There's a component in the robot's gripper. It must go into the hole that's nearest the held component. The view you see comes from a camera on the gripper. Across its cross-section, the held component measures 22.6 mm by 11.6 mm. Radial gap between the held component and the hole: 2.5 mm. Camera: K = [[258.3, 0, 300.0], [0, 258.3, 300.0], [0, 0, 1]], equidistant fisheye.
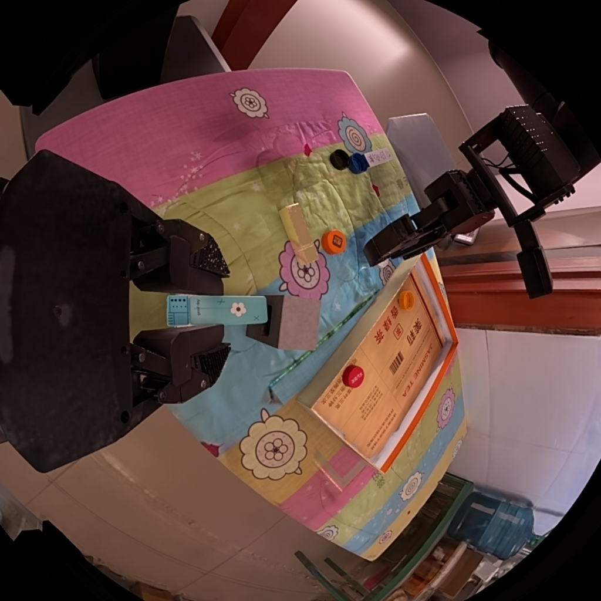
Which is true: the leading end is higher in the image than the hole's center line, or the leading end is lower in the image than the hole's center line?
Higher
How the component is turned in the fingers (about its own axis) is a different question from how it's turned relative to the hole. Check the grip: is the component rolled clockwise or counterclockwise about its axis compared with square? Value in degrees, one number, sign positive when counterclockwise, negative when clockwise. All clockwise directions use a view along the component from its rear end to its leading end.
7.6
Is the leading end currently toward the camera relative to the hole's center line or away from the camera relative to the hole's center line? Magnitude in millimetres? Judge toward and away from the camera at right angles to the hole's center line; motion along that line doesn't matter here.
2.6 mm toward
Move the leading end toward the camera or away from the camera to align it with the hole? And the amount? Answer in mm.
2.6 mm away
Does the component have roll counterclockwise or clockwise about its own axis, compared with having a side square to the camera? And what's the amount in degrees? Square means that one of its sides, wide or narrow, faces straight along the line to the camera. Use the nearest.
7.2° counterclockwise
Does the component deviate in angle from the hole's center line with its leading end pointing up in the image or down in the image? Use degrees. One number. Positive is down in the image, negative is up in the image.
-7.3
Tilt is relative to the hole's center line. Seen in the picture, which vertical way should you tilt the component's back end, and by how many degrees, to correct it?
Up, 7.3°
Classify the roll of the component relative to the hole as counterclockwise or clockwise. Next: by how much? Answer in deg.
10.4° counterclockwise
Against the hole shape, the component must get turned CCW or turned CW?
CW
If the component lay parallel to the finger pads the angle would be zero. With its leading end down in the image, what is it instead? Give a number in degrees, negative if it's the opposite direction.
-0.1
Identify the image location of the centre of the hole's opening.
[266, 320]
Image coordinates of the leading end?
[265, 309]
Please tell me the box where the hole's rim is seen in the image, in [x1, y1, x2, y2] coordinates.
[260, 304, 272, 337]
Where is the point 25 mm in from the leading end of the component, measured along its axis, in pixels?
[237, 310]
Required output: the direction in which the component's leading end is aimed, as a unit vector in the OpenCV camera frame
[0.85, 0.00, 0.53]
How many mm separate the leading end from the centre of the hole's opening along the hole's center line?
3.5 mm
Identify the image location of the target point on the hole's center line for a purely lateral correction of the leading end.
[262, 320]
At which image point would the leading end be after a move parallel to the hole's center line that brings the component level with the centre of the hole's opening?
[268, 310]
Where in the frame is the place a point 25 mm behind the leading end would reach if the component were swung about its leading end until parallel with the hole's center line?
[237, 306]
